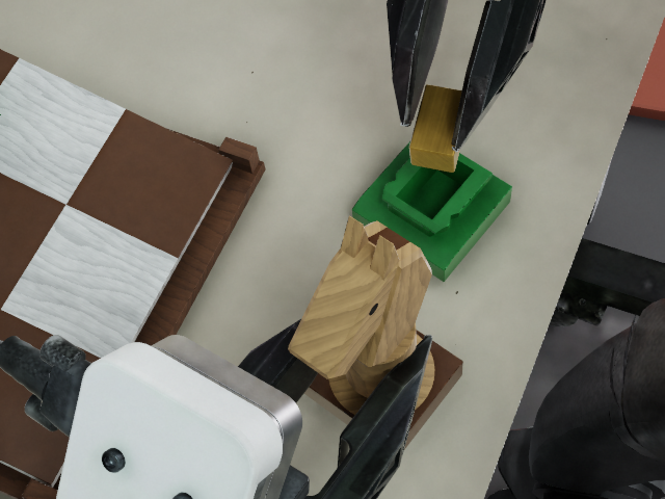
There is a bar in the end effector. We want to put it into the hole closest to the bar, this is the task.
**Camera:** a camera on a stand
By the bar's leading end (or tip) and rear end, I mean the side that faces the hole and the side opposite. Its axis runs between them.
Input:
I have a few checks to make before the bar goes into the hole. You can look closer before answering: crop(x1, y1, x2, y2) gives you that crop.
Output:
crop(350, 70, 520, 240)
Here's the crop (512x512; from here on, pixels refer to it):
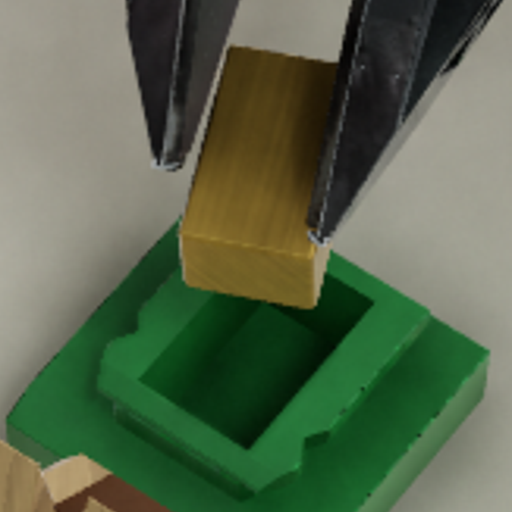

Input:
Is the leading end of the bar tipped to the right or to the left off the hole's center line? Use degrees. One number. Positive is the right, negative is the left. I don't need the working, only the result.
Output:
2
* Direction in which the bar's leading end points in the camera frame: [0.12, 0.35, 0.93]
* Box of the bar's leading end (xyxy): [182, 97, 363, 313]
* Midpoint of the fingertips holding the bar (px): [253, 202]
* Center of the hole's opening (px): [256, 341]

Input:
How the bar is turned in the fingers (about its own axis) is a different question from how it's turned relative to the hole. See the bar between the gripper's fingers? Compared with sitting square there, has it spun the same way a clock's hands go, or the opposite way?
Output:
It has spun the opposite way to a clock's hands, by 8°.

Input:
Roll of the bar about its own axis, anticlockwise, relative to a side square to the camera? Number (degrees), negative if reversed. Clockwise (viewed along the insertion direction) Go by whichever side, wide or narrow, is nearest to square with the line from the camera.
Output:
-16

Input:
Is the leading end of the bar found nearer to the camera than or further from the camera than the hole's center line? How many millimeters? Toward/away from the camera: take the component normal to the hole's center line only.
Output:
0.5 mm nearer

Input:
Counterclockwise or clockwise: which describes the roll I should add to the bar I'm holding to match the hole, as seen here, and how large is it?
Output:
Clockwise, 23°.

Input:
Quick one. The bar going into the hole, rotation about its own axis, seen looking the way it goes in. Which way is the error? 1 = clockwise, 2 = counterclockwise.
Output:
2
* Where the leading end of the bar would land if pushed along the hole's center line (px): [269, 344]
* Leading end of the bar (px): [273, 203]
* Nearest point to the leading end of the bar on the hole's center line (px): [259, 200]
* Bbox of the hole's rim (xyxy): [135, 233, 377, 452]

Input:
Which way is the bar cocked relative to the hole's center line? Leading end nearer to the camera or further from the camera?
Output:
Further
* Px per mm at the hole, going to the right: 7.9
